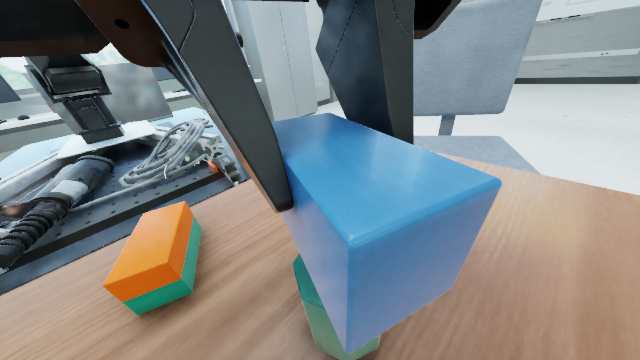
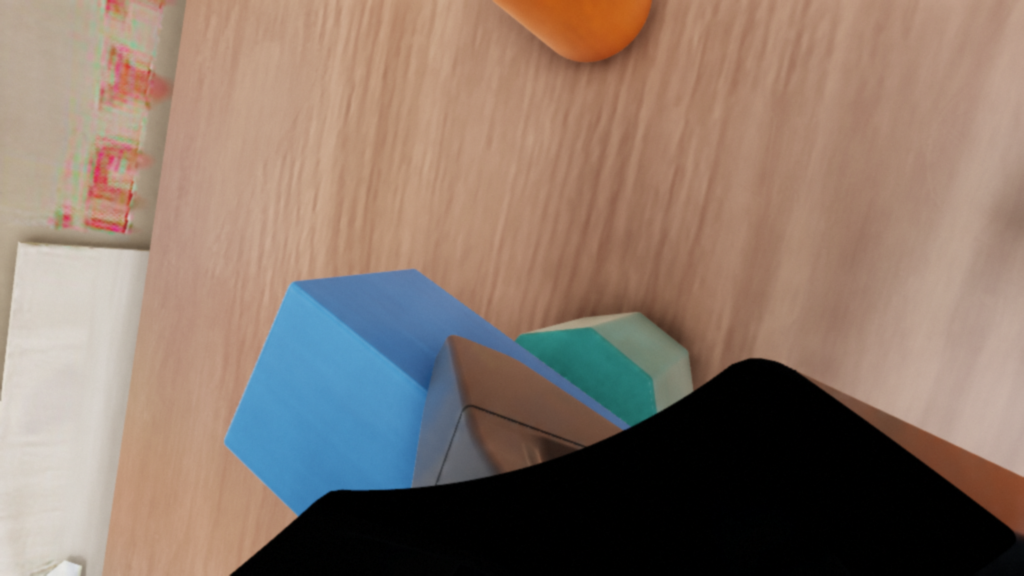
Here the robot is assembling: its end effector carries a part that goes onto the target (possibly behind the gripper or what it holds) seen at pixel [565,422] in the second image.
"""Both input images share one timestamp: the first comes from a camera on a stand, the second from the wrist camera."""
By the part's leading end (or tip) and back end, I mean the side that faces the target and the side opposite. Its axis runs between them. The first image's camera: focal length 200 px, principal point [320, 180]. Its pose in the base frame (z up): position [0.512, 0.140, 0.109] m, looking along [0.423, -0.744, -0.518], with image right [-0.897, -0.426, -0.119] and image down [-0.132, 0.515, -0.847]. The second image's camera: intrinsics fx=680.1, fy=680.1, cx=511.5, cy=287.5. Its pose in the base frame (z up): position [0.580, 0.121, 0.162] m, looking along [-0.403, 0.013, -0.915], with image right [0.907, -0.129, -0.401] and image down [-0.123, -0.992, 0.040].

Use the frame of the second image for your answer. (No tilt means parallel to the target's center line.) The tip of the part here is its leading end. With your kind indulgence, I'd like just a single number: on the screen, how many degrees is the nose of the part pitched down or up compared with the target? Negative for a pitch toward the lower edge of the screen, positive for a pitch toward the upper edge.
+3°

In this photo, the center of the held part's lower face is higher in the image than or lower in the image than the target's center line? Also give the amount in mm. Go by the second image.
higher, 2 mm

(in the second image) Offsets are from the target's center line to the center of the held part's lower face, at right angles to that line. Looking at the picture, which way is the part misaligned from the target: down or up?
Up

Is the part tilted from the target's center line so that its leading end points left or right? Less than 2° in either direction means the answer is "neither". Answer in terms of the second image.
right

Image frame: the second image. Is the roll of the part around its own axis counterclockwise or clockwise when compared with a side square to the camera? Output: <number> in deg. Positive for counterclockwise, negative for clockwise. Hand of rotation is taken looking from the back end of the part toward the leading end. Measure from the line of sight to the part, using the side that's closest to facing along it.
24

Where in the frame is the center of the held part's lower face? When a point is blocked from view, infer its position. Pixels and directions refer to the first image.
[336, 227]

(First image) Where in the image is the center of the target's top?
[339, 262]

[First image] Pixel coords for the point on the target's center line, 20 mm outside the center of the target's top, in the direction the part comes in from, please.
[334, 224]

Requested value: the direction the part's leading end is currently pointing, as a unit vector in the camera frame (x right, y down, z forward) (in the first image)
[0.05, 0.86, 0.51]

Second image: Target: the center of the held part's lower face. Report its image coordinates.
[512, 437]

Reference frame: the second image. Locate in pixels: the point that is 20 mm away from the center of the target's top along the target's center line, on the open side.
[524, 449]

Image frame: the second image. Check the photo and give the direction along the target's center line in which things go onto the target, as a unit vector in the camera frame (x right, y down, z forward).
[0.40, -0.04, 0.92]

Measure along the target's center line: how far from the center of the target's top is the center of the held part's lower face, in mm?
21 mm

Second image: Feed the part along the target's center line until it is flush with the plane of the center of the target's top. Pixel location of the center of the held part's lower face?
[556, 410]

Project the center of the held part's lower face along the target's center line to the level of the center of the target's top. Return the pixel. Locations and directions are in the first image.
[340, 268]
